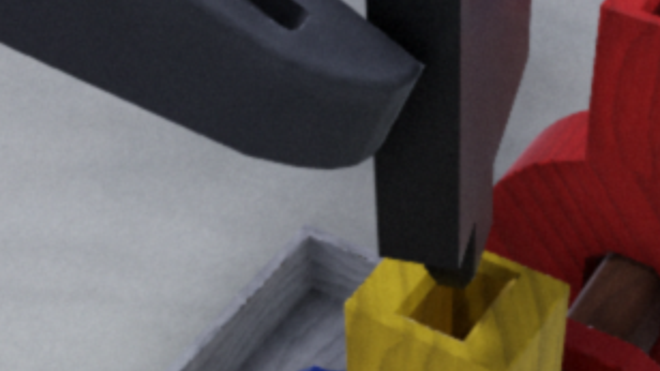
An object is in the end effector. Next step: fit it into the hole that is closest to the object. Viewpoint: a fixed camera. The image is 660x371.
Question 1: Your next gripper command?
Twist the object 16 degrees clockwise, as seen from its upper end. Then slide it straight in.

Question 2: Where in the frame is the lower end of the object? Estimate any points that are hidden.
(458, 266)

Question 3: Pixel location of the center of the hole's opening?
(458, 293)

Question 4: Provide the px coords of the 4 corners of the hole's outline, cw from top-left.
(452, 250), (513, 275), (465, 339), (401, 312)

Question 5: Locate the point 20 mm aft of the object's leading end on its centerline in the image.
(459, 107)

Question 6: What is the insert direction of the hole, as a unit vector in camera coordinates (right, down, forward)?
[-0.04, 0.76, 0.65]

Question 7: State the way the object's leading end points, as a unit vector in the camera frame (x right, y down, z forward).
[-0.01, 0.74, 0.67]

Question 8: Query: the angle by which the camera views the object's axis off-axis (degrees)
44

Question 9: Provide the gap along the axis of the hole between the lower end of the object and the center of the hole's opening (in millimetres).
3.2

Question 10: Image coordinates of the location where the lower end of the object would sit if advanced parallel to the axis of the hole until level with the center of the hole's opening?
(457, 289)

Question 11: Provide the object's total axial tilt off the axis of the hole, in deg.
2
